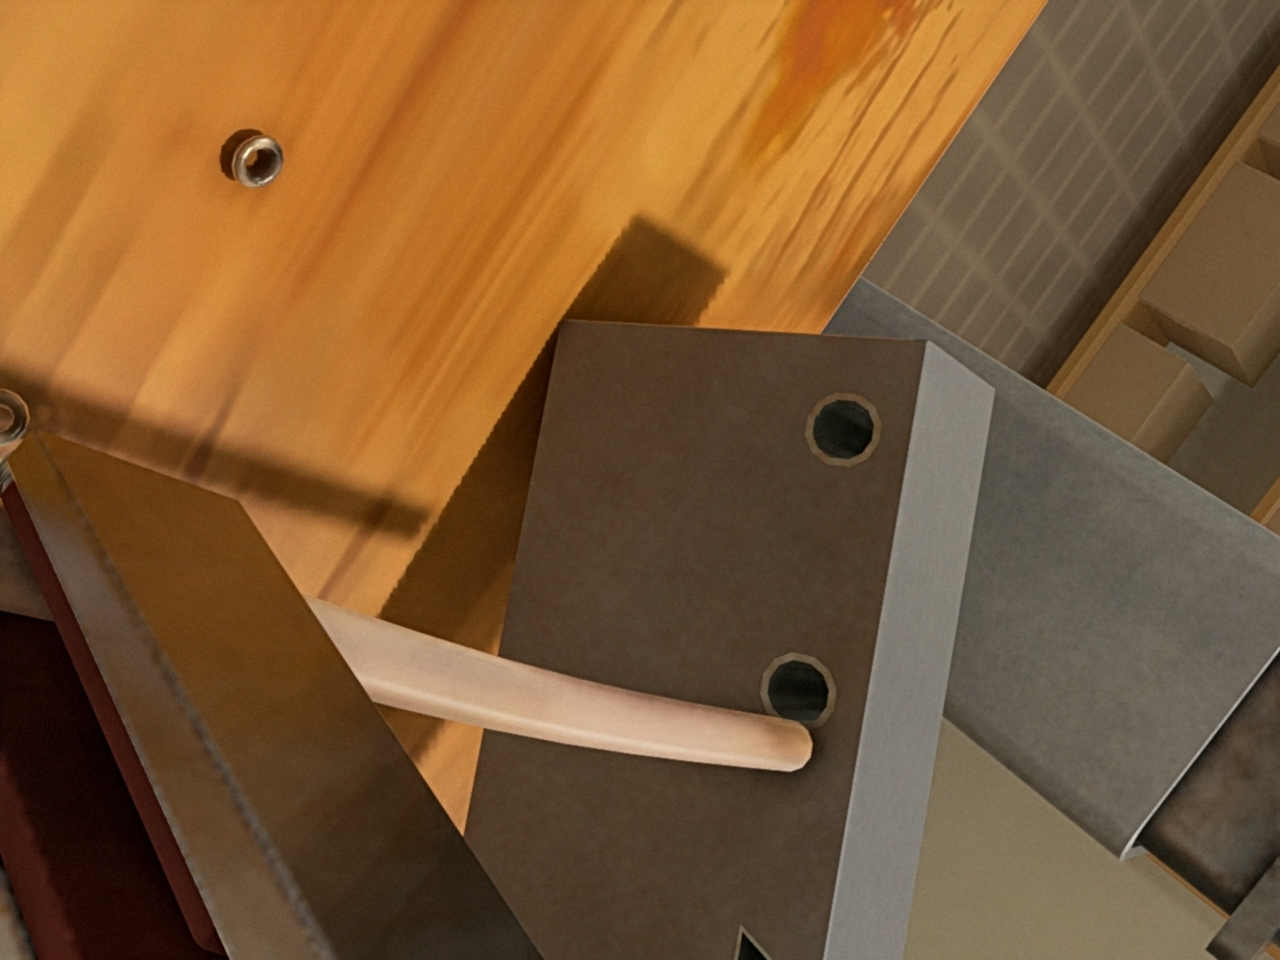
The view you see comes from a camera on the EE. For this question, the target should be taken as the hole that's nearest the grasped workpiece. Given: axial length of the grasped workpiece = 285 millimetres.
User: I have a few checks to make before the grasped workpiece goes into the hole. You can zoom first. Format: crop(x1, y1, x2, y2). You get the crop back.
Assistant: crop(650, 630, 930, 910)
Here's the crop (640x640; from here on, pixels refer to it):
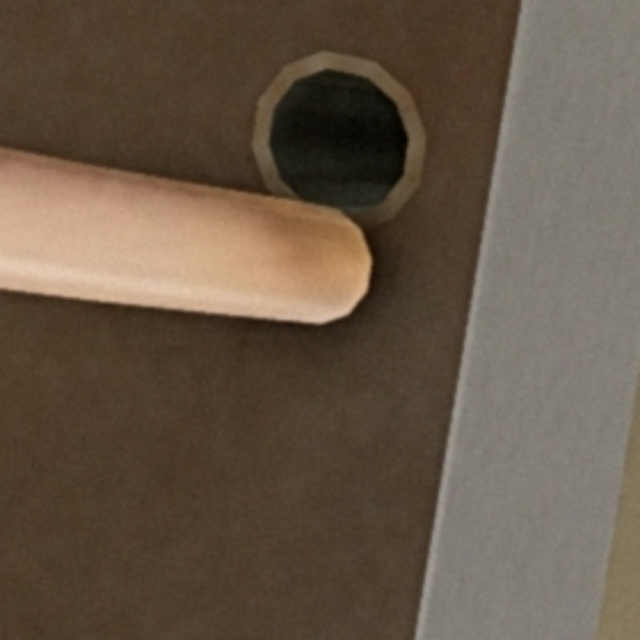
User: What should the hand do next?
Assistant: Swing the grasped workpiece's back end 3 degrees toward the bottom of the picture, pivoting on its leading end. Move the grasped workpiece 9.2 mm toward the top of the picture. Then guide it straight in.
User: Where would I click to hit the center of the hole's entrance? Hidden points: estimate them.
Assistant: [337, 141]
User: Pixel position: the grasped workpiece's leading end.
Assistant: [317, 263]
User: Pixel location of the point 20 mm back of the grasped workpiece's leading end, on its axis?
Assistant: [201, 248]
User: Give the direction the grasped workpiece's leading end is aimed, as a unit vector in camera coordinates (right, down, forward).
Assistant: [0.50, 0.22, 0.84]
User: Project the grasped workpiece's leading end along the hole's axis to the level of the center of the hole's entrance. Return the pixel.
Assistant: [339, 263]
